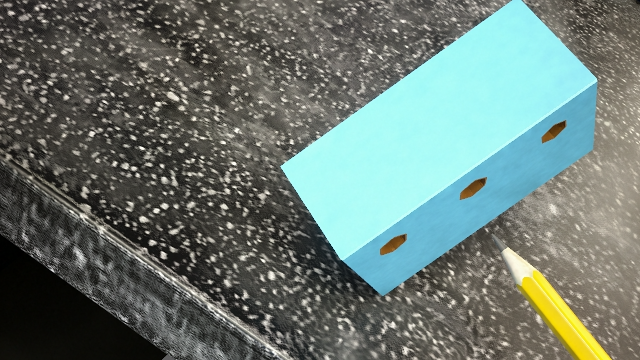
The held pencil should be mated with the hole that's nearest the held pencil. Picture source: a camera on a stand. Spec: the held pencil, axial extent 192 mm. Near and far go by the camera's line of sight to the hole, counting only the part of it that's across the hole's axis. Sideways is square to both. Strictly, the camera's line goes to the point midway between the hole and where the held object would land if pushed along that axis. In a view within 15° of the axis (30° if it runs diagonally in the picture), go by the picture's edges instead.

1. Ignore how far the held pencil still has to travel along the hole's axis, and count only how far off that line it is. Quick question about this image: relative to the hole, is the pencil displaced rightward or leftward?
It's displaced leftward.
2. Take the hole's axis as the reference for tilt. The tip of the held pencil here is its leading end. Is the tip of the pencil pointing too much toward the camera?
Yes
